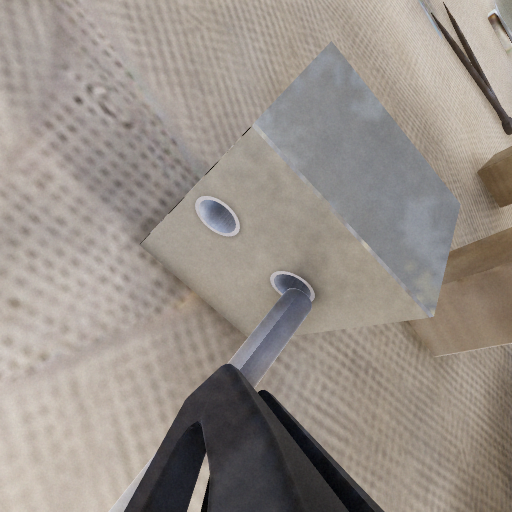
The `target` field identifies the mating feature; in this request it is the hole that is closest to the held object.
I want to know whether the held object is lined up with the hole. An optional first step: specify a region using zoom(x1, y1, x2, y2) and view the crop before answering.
zoom(180, 240, 360, 420)
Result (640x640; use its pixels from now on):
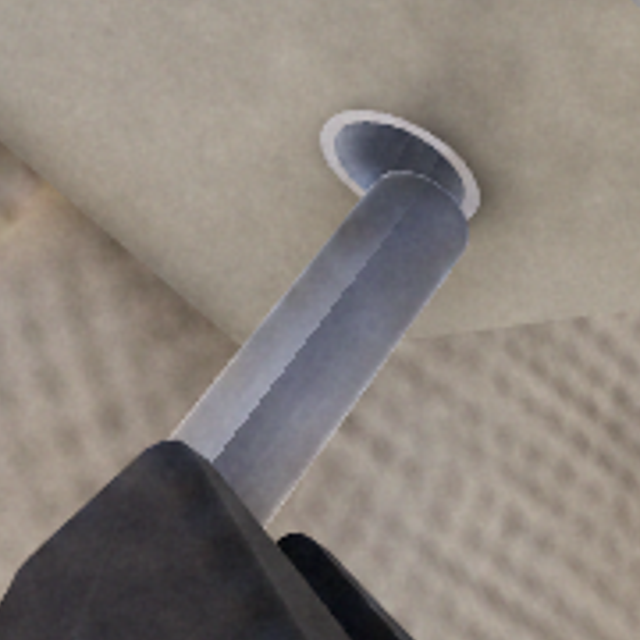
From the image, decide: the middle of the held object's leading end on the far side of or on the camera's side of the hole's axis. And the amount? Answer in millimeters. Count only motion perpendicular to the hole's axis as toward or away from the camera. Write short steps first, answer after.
Leading end at [430, 202], hole at [398, 170]
Gap along the axis ≈ 1.0 mm
Pushed straight in, it lands at [434, 193]
Its miss has a component of 2.8 px away from the camera
Scale that way ≈ 6.42 px/mm
Offset = 2.8 / 6.42 = 0.4 mm
So: 0.4 mm to the far side
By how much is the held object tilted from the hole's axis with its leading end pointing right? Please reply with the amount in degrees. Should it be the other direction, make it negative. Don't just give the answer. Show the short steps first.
Leading end at [430, 202]
20 mm back along its center line: [285, 392]
If it were straight, that would be at [320, 413]
The difference has a component of 41.3 px left
At about 13.97 px/mm, that's 41.3 / 13.97 = 3.0 mm
Its rear end leans asin(3.0 / 20) = 9° that way, so its leading end points right
So: 9
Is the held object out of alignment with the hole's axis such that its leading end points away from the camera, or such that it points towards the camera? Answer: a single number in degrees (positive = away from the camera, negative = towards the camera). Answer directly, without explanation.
-1
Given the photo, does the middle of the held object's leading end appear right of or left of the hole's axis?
Right
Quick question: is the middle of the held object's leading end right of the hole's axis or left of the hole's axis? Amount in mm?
3.5 mm right
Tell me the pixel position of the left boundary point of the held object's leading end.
[386, 170]
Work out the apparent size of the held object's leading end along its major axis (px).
110
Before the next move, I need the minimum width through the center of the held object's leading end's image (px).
53
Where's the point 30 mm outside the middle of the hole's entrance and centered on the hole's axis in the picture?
[218, 499]
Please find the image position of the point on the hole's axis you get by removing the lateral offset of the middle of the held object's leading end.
[393, 179]
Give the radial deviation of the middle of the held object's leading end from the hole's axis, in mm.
3.5
